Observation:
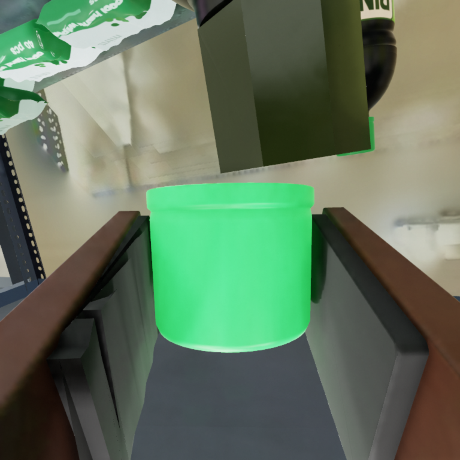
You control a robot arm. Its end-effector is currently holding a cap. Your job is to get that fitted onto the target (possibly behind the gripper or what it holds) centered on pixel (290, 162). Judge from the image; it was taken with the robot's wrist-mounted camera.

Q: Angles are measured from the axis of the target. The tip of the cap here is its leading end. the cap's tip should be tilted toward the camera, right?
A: yes
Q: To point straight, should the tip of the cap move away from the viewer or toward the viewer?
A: toward
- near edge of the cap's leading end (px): (220, 182)
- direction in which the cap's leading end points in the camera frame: [-0.02, -1.00, -0.05]
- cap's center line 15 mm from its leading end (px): (231, 270)
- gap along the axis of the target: 3.2 mm
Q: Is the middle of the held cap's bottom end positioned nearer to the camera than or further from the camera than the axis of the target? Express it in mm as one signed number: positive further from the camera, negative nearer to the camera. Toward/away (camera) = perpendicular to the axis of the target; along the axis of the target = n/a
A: +3.1
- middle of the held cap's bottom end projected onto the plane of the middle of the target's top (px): (227, 172)
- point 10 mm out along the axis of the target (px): (297, 219)
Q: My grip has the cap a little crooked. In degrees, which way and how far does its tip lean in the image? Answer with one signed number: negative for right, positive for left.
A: -7°
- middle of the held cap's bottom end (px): (230, 190)
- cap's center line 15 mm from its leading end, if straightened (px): (242, 266)
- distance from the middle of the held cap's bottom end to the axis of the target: 11.7 mm
